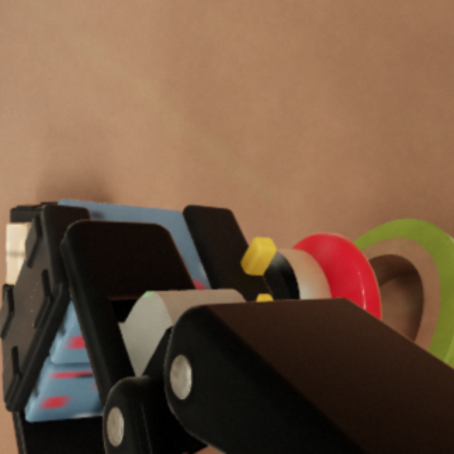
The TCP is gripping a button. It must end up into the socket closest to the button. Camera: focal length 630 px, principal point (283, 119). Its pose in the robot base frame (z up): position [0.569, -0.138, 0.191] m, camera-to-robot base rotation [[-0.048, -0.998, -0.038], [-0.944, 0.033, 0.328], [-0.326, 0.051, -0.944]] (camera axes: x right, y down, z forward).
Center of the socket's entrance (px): (362, 325)
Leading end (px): (337, 309)
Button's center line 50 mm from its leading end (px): (167, 307)
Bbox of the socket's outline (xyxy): [308, 254, 423, 406]
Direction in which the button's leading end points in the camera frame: [0.82, 0.17, 0.55]
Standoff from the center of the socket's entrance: 9.3 mm
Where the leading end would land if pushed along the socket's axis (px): (361, 324)

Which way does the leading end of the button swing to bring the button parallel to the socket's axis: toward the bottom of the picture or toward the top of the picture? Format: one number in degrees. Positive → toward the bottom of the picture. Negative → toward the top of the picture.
24

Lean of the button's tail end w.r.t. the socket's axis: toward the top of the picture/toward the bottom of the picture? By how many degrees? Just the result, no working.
Down, 24 degrees

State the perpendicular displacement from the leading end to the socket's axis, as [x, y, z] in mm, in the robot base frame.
[0.0, -0.4, 0.4]

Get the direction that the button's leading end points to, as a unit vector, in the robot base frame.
[-0.23, -0.59, -0.78]

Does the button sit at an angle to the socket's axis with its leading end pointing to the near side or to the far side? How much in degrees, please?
Far side, 11 degrees

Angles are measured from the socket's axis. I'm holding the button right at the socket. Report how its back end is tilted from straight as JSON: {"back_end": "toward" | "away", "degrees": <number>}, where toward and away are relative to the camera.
{"back_end": "toward", "degrees": 11}

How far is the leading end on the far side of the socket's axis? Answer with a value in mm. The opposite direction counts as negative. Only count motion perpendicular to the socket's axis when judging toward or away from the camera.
0.5
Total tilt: 26 degrees
